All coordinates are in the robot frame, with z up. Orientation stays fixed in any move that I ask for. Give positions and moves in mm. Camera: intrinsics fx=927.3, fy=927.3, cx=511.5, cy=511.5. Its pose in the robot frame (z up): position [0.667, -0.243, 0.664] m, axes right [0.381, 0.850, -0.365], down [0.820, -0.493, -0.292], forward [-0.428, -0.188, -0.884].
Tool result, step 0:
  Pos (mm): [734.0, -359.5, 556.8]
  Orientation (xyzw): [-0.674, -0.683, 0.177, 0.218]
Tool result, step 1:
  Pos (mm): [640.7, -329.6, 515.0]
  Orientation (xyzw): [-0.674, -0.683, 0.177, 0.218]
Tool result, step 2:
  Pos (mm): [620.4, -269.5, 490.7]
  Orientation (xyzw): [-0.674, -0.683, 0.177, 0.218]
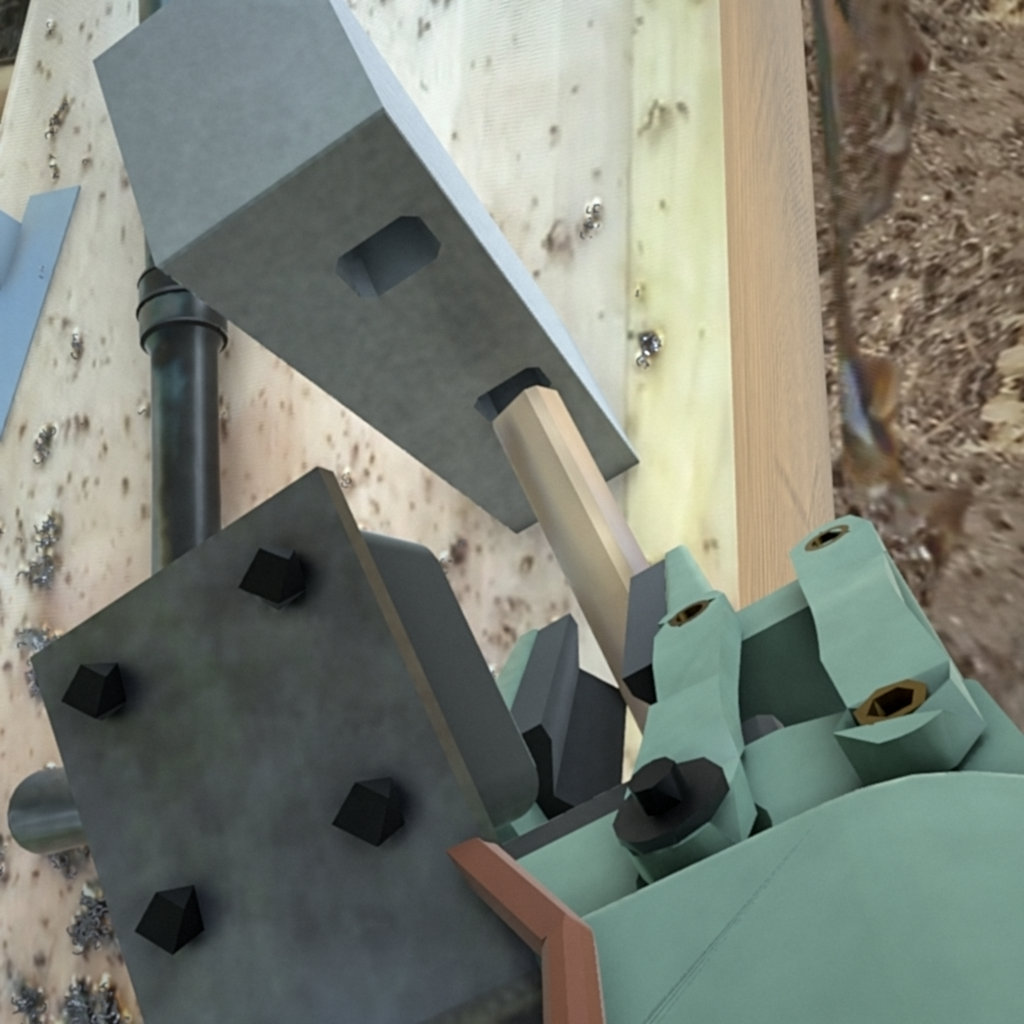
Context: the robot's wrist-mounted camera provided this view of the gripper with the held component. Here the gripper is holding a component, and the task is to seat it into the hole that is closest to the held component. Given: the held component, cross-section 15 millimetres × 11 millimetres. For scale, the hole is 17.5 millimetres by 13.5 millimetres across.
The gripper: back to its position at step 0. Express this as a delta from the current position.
[113.6, -90.0, 66.1]

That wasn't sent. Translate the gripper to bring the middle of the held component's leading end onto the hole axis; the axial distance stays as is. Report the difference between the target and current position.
[0.0, -1.4, -3.5]

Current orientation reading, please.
[-0.674, -0.683, 0.177, 0.218]
